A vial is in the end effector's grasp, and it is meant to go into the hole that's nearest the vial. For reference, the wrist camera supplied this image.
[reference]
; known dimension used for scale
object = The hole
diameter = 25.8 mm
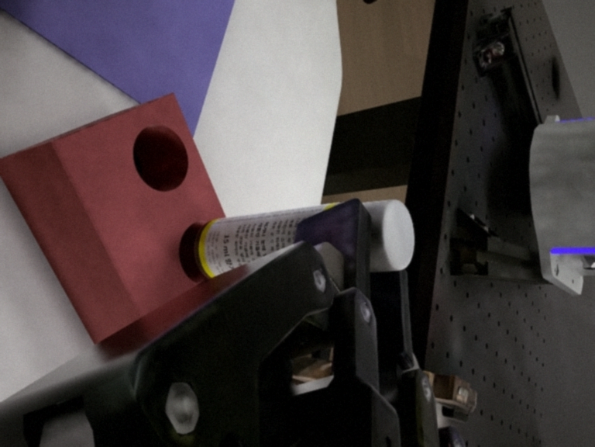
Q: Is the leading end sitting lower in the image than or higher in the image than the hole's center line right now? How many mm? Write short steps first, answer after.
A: Leading end at (215, 250), hole at (204, 252)
Gap along the axis ≈ 12.0 mm
Pushed straight in, it lands at (194, 251)
Its miss has a component of 1.2 px up in the image
Scale that way ≈ 2.49 px/mm
Offset = 1.2 / 2.49 = 0.5 mm
Final answer: higher, 0.5 mm

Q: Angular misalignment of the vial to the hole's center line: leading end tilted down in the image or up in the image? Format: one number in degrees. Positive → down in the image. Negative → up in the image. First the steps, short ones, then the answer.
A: Leading end at (215, 250)
50 mm back along its center line: (322, 242)
If it were straight, that would be at (322, 243)
The difference has a component of 1.0 px up in the image
At about 3.06 px/mm, that's 1.0 / 3.06 = 0.3 mm
Its tail end leans asin(0.3 / 50) = 0° that way
Final answer: 0

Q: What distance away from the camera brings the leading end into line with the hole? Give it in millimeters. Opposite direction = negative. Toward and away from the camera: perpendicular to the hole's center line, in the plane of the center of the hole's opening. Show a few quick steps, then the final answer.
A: Leading end at (215, 250), hole at (204, 252)
Gap along the axis ≈ 12.0 mm
Pushed straight in, it lands at (194, 251)
Its miss has a component of 9.2 px toward the camera
Scale that way ≈ 1.88 px/mm
Offset = 9.2 / 1.88 = 4.9 mm
Final answer: 4.9

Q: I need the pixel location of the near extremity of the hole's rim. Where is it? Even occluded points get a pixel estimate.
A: (179, 253)

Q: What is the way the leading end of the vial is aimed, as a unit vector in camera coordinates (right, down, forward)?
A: [-0.79, 0.08, 0.60]

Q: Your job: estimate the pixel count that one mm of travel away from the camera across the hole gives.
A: 1.9

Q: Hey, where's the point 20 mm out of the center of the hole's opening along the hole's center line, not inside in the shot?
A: (239, 250)

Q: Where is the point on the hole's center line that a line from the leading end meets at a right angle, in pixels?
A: (224, 250)
